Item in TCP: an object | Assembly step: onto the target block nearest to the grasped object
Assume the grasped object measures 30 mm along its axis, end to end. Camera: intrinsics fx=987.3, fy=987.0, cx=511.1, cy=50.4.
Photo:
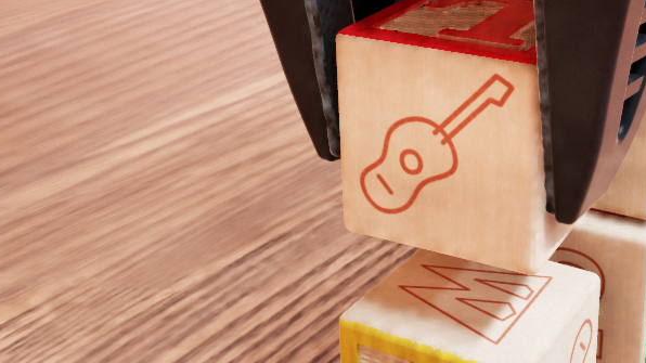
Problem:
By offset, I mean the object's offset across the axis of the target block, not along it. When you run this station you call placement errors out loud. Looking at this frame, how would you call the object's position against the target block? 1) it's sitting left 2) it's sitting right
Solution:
2
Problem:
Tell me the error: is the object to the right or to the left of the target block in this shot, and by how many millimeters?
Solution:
To the right, 1 millimeter
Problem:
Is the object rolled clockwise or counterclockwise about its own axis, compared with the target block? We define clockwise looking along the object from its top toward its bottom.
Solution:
counterclockwise
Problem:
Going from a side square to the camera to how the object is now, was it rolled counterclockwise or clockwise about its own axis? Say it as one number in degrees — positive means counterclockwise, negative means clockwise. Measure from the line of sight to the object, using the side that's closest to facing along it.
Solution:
-25.3
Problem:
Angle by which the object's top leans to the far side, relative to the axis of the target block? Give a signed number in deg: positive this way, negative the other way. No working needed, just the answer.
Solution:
-0.8
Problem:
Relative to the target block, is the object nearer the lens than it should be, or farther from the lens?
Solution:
Farther
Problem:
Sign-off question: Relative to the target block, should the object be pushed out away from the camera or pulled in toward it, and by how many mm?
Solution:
In toward the camera, 1 mm
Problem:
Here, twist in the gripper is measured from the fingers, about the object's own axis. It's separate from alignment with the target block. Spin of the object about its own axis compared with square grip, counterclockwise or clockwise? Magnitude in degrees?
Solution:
counterclockwise, 2.4°
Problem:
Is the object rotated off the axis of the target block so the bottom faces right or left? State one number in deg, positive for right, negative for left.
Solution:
0.5
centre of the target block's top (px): [474, 291]
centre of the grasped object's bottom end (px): [481, 208]
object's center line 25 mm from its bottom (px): [482, 48]
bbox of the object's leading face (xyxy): [340, 152, 609, 281]
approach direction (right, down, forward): [-0.02, 0.95, 0.31]
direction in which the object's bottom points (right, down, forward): [-0.01, 0.95, 0.32]
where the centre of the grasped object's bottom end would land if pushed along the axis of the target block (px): [480, 287]
